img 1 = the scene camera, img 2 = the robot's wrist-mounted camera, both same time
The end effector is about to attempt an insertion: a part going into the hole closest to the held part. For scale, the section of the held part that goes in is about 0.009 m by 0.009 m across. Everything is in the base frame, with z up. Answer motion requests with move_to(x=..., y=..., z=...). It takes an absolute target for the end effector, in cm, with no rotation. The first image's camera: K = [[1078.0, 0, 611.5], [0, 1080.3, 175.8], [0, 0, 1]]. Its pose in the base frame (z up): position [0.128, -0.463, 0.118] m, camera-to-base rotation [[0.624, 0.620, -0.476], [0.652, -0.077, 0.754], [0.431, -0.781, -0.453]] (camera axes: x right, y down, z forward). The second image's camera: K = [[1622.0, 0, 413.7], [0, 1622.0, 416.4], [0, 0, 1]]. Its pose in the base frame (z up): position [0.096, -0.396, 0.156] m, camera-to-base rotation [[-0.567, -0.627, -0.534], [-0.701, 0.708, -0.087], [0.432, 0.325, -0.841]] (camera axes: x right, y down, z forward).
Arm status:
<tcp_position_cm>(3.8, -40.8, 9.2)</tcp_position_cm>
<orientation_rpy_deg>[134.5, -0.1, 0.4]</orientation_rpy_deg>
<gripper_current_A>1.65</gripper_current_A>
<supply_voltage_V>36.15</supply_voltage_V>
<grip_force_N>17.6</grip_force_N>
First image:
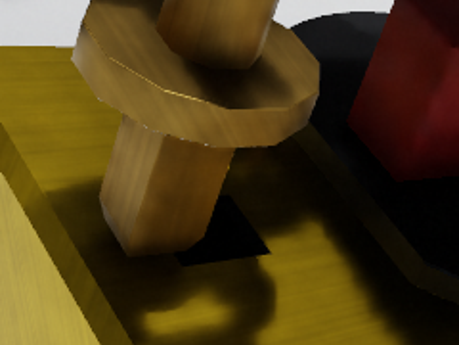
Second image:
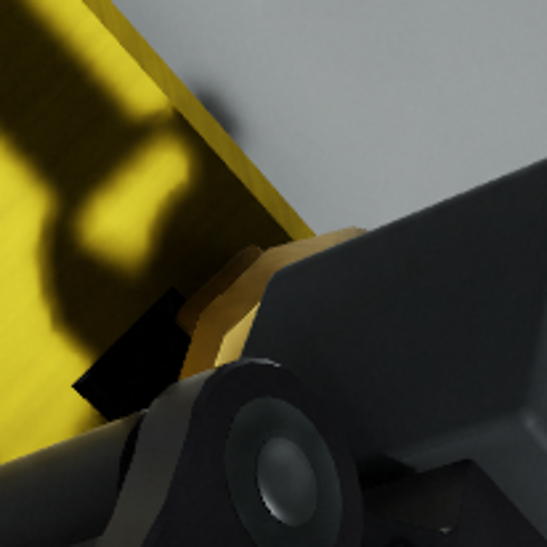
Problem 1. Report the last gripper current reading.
1.65 A
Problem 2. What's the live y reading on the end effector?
-40.8
